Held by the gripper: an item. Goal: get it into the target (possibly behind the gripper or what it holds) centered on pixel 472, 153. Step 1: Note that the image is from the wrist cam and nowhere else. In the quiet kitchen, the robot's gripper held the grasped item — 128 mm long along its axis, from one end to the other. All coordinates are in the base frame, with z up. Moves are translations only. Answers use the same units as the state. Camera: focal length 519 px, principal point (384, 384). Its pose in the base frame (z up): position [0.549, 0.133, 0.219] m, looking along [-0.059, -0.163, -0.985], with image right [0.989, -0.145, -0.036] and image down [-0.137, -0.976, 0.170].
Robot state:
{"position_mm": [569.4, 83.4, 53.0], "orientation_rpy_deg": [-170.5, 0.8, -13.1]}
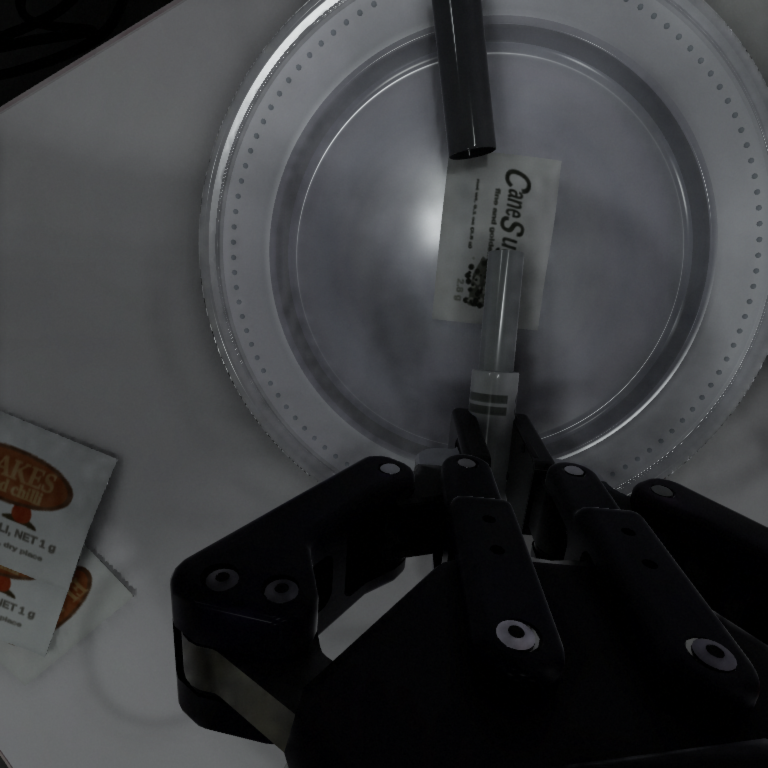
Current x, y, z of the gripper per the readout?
[569.4, 83.4, 53.0]

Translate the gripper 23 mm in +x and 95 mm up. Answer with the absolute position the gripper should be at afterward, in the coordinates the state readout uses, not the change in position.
[592.4, 83.4, 148.0]
